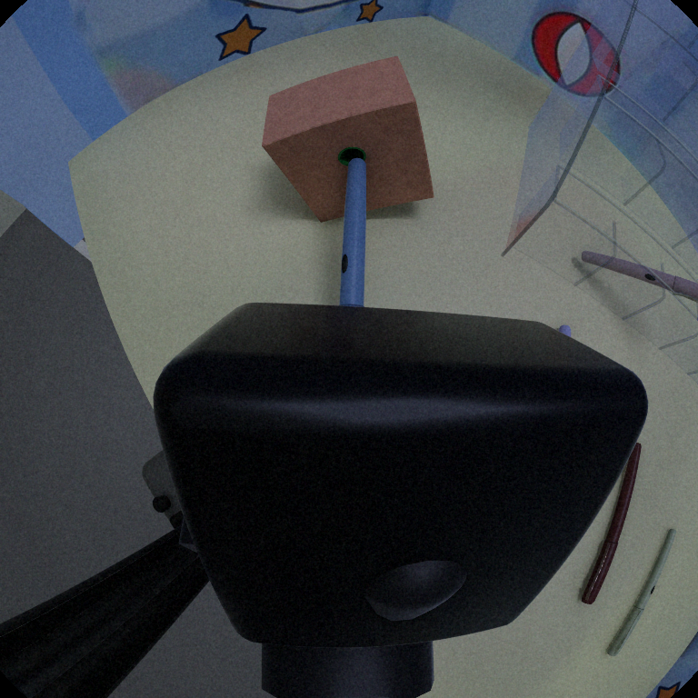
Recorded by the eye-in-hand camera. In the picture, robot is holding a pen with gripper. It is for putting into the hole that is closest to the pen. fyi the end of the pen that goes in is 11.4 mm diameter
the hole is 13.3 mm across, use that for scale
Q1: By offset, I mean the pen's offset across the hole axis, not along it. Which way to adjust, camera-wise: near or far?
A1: Near.
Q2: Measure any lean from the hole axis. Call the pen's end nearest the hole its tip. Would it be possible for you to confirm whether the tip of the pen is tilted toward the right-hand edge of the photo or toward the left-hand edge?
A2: It is tilted toward the right-hand edge.
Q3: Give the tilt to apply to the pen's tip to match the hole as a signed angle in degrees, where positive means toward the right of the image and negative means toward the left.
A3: -7°
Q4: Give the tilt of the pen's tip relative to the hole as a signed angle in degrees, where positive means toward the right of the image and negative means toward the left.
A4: +7°
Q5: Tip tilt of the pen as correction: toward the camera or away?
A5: As correction, the tip should be tilted 10° away from the camera.
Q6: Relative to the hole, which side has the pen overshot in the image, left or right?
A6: Right
